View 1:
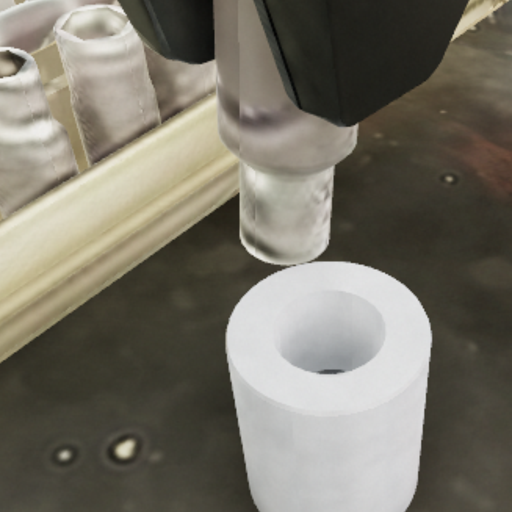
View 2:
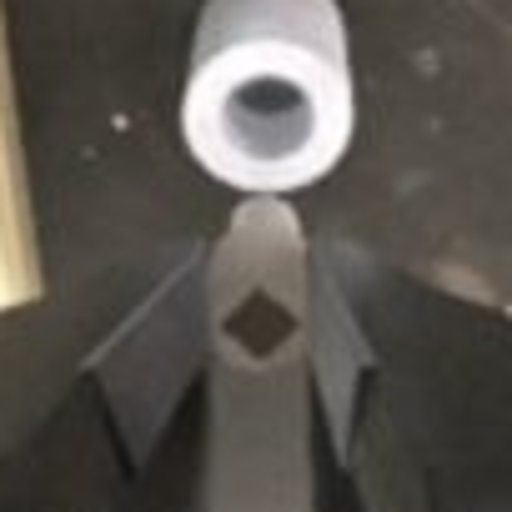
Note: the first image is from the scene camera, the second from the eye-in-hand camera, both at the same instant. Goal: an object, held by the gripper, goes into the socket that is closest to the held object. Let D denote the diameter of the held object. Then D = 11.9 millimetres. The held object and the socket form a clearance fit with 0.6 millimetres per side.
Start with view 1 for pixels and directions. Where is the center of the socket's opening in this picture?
(329, 330)
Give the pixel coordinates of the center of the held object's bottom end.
(284, 240)
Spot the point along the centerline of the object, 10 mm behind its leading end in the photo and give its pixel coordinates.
(287, 148)
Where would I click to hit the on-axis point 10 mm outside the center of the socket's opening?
(327, 267)
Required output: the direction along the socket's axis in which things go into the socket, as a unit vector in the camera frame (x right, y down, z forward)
[-0.05, 0.66, 0.75]
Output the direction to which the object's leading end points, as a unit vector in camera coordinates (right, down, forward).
[-0.13, 0.73, 0.67]
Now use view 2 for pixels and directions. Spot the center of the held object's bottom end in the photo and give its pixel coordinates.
(264, 224)
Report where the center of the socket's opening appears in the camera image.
(267, 119)
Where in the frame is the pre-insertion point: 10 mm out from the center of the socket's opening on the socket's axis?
(265, 153)
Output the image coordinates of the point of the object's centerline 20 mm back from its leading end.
(261, 301)
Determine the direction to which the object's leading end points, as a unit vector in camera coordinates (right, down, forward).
[-0.02, -0.39, 0.92]
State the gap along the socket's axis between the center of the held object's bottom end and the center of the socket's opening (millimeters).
18 mm
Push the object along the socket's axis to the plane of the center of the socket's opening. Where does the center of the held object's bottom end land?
(267, 157)
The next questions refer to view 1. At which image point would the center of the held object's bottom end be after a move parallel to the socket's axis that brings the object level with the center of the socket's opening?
(294, 361)
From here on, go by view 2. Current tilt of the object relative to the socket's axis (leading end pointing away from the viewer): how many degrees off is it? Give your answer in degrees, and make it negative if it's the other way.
7.2
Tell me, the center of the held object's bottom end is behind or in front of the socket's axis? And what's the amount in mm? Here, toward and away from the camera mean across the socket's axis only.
Behind, 6 mm
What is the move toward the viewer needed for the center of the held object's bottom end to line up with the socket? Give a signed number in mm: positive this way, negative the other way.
6
